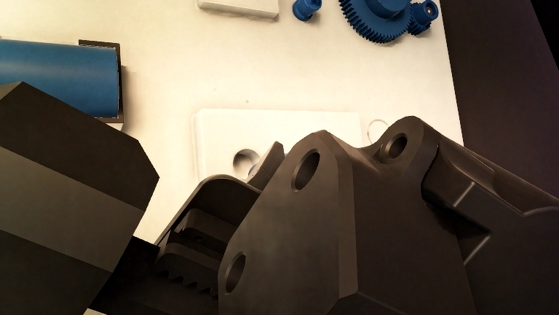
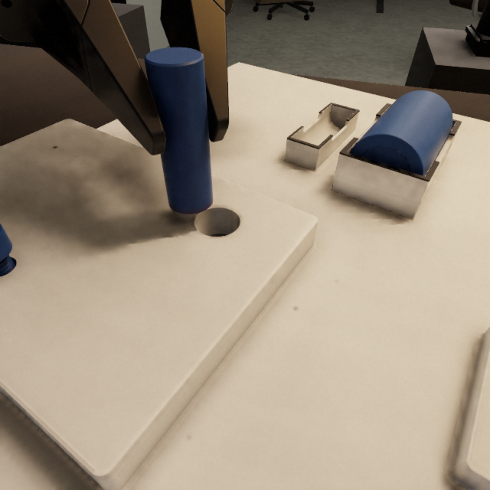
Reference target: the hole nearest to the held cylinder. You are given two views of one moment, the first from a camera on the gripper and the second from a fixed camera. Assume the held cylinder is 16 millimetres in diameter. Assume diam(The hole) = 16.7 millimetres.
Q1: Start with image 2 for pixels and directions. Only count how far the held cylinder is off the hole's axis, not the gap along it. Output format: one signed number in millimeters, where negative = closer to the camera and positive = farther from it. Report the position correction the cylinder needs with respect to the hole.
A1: -2.7
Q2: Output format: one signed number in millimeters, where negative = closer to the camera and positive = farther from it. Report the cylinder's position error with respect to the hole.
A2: 2.7
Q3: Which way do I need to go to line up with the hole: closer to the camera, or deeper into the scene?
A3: Closer to the camera.
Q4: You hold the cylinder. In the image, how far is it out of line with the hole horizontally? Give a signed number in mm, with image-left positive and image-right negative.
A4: +9.0 mm
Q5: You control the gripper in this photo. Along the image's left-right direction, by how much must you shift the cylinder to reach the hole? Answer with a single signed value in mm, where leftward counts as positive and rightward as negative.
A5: -9.0 mm
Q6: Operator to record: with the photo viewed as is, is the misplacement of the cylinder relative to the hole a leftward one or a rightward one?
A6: Leftward
